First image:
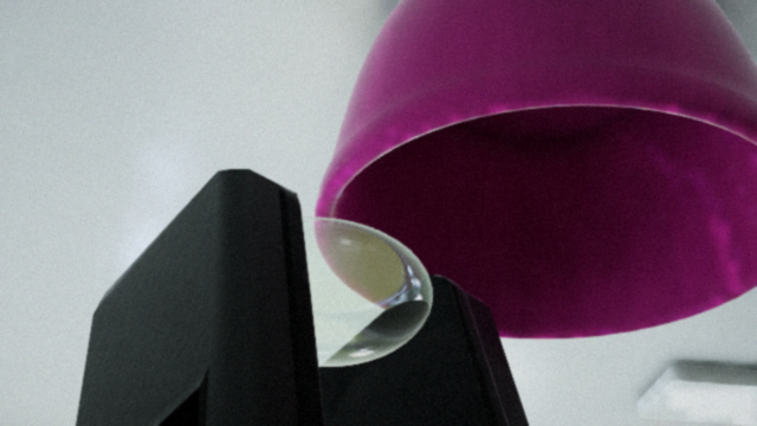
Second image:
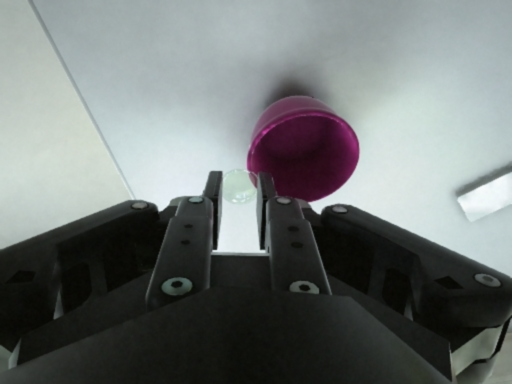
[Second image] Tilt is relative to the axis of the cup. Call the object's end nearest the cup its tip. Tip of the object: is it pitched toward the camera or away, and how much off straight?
Away, 6°
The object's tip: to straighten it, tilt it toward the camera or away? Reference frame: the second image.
Toward, by 6°.
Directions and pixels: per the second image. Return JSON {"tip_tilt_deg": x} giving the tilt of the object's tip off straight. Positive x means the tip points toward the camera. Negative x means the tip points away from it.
{"tip_tilt_deg": -6}
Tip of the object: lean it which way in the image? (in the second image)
Left
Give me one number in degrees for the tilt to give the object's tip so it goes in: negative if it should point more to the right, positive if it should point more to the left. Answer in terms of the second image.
+2°
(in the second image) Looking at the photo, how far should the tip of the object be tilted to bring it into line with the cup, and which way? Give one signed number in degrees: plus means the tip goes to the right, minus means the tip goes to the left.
-2°
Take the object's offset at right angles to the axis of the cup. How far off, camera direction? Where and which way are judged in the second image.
7.7 mm too close to the camera.
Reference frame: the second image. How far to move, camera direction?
7.7 mm away from the camera.
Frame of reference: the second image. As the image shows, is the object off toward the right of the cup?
No
